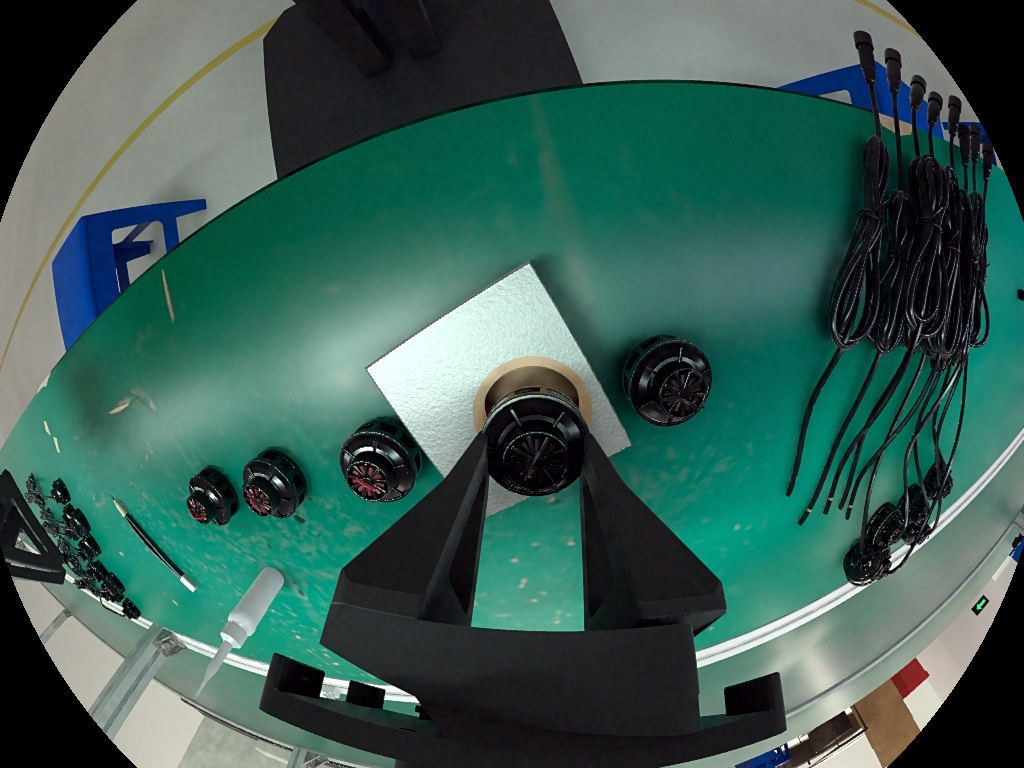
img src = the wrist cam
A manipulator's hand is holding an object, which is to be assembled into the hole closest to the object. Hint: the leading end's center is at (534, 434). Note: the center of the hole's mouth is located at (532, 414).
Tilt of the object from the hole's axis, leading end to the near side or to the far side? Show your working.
Leading end at (534, 434)
30 mm back along its center line: (536, 468)
If it were straight, that would be at (537, 475)
The difference has a component of 7.2 px to the near side
At about 2.76 px/mm, that's 7.2 / 2.76 = 2.6 mm
Its back end leans asin(2.6 / 30) = 5° that way, so its leading end points to the far side
=> far side

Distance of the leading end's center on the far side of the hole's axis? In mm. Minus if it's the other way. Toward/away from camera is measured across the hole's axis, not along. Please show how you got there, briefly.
Leading end at (534, 434), hole at (532, 414)
Gap along the axis ≈ 4.6 mm
Pushed straight in, it lands at (534, 429)
Its miss has a component of 14.4 px to the far side
Scale that way ≈ 2.34 px/mm
Offset = 14.4 / 2.34 = 6.2 mm
=> 6.2
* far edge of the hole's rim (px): (535, 458)
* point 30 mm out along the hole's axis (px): (535, 451)
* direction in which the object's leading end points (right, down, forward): [0.05, -0.22, 0.97]
